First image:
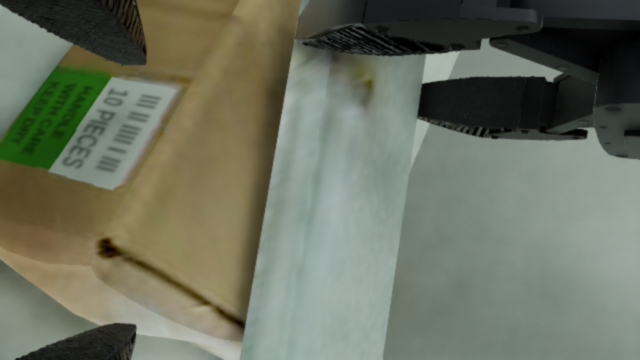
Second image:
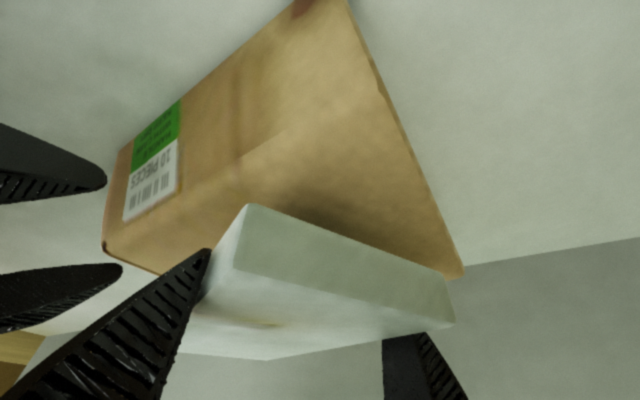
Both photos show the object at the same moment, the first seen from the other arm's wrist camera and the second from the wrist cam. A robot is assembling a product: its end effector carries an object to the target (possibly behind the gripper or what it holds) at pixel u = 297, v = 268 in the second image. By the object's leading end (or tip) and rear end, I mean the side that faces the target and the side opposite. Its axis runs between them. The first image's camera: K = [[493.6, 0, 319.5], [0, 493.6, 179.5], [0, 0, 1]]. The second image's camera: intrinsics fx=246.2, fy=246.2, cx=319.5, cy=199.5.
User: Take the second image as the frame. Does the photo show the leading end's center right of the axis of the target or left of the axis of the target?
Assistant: Left
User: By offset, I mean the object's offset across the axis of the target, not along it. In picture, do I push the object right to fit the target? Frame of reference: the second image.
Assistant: Yes
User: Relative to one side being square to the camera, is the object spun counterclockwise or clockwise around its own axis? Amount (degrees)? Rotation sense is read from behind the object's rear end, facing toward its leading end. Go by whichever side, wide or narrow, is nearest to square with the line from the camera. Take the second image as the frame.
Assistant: 20.8° clockwise
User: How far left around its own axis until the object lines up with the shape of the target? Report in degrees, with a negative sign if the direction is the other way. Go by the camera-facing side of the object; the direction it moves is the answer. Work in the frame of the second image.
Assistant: -24.1
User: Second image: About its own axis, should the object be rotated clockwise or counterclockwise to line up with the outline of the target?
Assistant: Clockwise
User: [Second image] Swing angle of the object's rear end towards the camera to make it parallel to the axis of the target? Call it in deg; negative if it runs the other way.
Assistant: 5.1
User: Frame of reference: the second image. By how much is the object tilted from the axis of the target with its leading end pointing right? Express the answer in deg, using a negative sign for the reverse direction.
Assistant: 1.2
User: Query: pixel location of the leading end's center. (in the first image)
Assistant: (328, 182)
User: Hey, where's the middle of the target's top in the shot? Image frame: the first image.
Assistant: (310, 173)
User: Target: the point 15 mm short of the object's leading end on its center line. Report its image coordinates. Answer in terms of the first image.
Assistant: (355, 185)
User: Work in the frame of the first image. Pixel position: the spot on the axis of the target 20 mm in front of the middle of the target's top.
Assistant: (342, 173)
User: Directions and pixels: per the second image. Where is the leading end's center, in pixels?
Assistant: (266, 300)
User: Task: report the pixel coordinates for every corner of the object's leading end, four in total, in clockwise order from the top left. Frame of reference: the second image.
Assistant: (249, 197), (443, 271), (271, 332), (166, 317)
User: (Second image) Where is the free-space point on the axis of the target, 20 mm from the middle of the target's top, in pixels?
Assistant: (295, 297)
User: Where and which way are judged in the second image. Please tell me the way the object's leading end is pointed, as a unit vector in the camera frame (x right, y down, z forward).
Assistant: [0.03, -0.78, 0.62]
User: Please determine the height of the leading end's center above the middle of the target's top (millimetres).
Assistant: 23
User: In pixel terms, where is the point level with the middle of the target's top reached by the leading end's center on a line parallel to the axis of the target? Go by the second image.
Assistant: (270, 266)
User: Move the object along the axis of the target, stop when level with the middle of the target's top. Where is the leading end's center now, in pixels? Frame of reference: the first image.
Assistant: (291, 183)
